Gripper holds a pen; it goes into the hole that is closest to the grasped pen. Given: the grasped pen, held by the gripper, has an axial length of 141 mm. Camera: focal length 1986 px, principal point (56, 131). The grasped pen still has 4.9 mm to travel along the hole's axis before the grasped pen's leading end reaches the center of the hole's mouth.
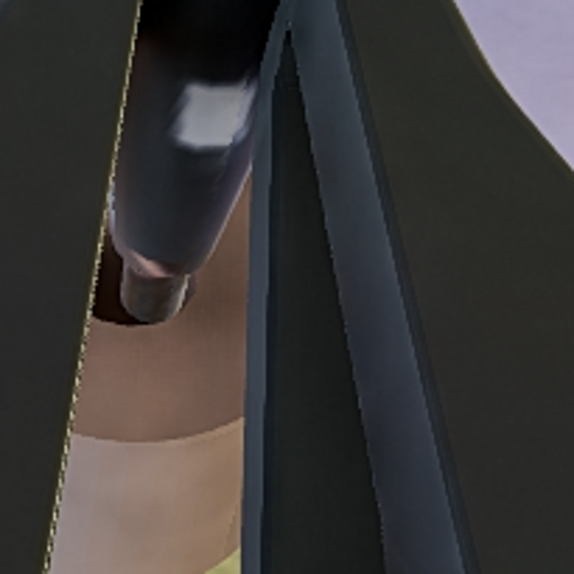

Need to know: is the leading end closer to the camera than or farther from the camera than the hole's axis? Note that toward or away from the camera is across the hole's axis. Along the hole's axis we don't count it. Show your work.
Leading end at (151, 295), hole at (127, 267)
Gap along the axis ≈ 4.9 mm
Pushed straight in, it lands at (146, 326)
Its miss has a component of 54.7 px closer to the camera
Scale that way ≈ 8.96 px/mm
Offset = 54.7 / 8.96 = 6.1 mm
=> closer
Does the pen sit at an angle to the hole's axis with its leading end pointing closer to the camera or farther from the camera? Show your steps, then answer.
Leading end at (151, 295)
30 mm back along its center line: (185, 120)
If it were straight, that would be at (187, 74)
The difference has a component of 42.7 px closer to the camera
At about 9.9 px/mm, that's 42.7 / 9.9 = 4.3 mm
Its rear end leans asin(4.3 / 30) = 8° that way, so its leading end points farther from the camera
=> farther
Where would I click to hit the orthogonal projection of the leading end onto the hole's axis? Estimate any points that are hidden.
(131, 236)
